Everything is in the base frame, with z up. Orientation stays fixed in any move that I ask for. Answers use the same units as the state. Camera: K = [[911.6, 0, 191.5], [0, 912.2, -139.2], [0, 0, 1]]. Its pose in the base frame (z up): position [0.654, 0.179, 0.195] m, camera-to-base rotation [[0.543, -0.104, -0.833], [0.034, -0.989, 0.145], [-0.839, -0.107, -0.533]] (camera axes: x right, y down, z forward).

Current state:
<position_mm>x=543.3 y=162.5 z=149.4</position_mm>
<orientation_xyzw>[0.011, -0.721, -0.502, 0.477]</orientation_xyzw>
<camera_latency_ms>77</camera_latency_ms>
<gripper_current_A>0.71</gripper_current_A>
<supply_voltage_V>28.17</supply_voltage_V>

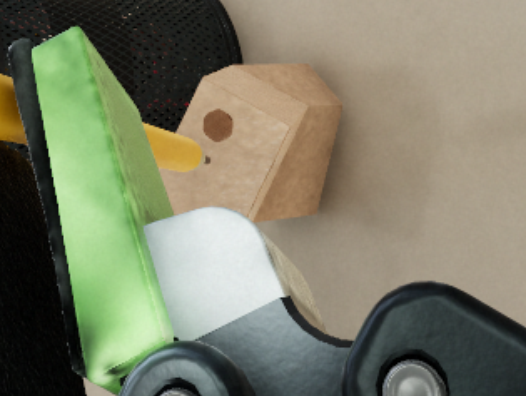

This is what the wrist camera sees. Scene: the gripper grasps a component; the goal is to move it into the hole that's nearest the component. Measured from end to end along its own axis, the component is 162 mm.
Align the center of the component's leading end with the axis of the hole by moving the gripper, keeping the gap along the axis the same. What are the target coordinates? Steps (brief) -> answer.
Now at x=543.3 y=162.5 z=149.4
Move by x=1.0 y=8.0 z=-0.9
x: 543.3 + 1.0 = 544.3
y: 162.5 + 8.0 = 170.5
z: 149.4 - 0.9 = 148.5
Final answer: x=544.3 y=170.5 z=148.5

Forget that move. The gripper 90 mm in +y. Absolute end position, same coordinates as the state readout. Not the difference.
x=543.3 y=252.5 z=149.4

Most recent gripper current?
0.71 A
